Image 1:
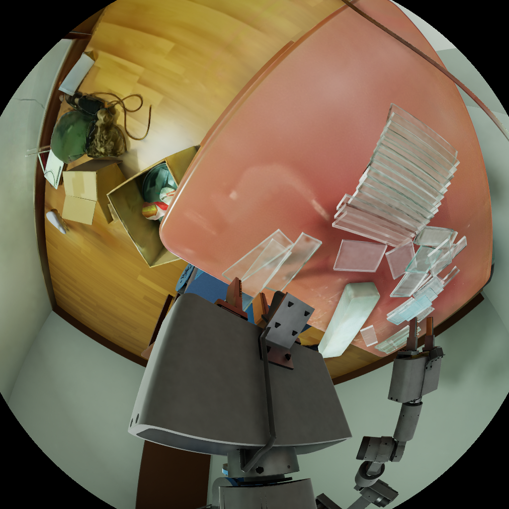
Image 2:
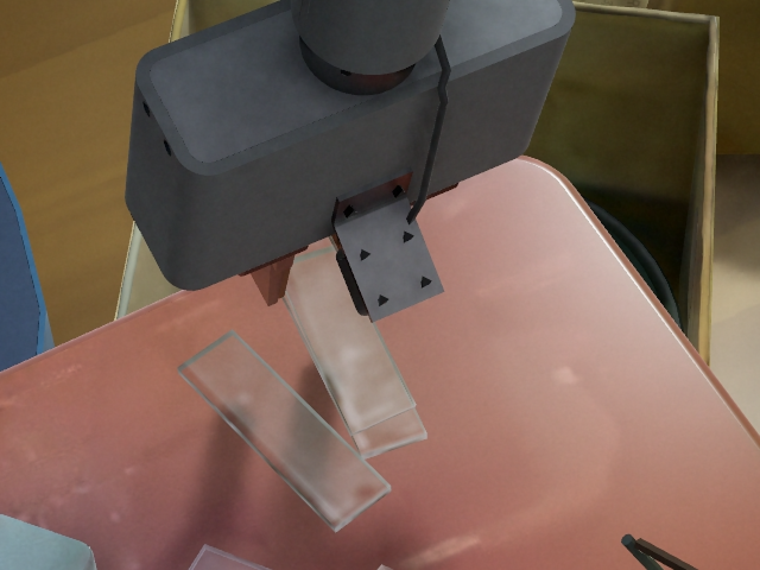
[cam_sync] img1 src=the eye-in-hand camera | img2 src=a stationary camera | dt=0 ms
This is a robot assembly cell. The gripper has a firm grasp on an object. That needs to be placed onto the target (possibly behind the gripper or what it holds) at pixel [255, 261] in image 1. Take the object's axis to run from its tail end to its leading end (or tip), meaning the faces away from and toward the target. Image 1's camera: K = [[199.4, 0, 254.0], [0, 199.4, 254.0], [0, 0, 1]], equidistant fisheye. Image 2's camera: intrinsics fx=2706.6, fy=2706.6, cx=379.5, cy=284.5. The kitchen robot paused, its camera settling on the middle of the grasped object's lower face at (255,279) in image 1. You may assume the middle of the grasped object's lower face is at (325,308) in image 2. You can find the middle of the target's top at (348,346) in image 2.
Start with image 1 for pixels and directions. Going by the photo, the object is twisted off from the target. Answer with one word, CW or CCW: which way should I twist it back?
CW

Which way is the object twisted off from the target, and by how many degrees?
Counterclockwise, 7°

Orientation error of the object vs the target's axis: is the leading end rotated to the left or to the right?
Left

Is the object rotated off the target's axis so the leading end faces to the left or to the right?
Left
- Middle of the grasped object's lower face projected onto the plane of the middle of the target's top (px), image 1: (255,266)
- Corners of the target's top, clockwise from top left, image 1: (221,275), (279,230), (294,245), (236,286)

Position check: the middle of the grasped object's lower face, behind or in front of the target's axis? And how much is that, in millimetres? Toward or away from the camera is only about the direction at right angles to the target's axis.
Behind, 7.9 mm
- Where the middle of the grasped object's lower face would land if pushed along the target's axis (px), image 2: (328,340)
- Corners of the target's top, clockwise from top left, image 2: (273,264), (337,243), (428,433), (360,456)
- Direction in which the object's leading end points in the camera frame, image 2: [-0.18, 0.31, 0.93]
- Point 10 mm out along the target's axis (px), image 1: (255,267)
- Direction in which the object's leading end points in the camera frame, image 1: [-0.16, -0.33, 0.93]
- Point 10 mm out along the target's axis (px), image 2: (347,330)

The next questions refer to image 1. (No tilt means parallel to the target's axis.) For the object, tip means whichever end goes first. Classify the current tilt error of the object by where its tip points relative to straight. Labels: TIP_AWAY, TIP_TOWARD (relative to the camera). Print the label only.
TIP_AWAY

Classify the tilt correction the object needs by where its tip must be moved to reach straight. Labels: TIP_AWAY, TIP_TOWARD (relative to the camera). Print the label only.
TIP_TOWARD
